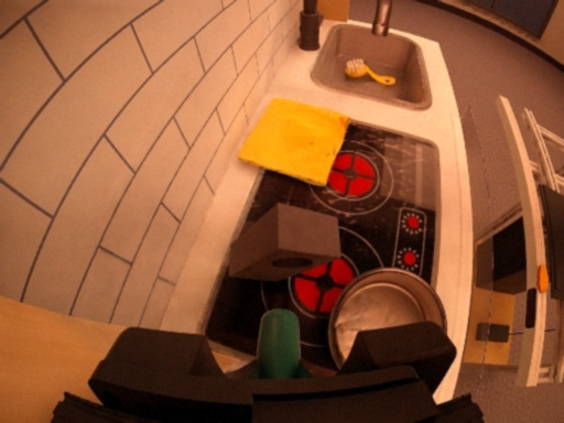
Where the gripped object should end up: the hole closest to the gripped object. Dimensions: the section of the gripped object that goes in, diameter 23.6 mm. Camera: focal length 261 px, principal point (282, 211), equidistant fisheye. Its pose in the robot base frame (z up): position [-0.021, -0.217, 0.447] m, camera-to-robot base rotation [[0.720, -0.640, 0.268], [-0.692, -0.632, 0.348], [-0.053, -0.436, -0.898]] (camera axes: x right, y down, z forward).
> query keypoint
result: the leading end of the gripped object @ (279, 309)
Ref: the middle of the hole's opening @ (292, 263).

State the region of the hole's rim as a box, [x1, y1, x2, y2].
[271, 257, 313, 268]
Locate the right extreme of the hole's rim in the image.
(313, 262)
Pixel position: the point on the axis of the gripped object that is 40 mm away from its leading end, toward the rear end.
(279, 374)
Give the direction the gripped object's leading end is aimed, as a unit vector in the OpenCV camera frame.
[0.00, -0.83, 0.55]
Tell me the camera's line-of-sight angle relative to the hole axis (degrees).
76°
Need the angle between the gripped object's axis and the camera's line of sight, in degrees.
78°
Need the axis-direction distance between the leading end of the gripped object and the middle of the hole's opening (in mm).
28.3 mm
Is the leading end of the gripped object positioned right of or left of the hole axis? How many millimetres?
left, 8.1 mm
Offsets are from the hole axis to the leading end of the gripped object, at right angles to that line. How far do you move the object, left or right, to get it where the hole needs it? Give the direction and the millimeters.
8.1 mm right
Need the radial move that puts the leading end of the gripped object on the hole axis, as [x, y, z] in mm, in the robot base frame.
[6.1, -5.7, 4.9]
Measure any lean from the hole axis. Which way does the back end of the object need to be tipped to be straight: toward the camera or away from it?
The back end needs to be tipped away from the camera.
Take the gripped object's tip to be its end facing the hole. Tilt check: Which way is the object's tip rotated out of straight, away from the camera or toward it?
The tip is rotated 8° away from the camera.
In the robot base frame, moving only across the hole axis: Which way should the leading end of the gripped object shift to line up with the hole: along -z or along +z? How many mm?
Hard to tell from this view: probably between 1.0 mm -z and 11.0 mm +z. I'd look again from closer, or from another side.
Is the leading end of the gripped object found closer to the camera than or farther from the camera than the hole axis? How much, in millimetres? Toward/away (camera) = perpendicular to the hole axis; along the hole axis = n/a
Can't tell exactly from this view: somewhere between 4.0 mm closer and 8.0 mm farther. I'd look again from closer, or from another side.
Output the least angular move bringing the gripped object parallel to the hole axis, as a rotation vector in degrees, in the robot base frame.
[6, -5, 0]
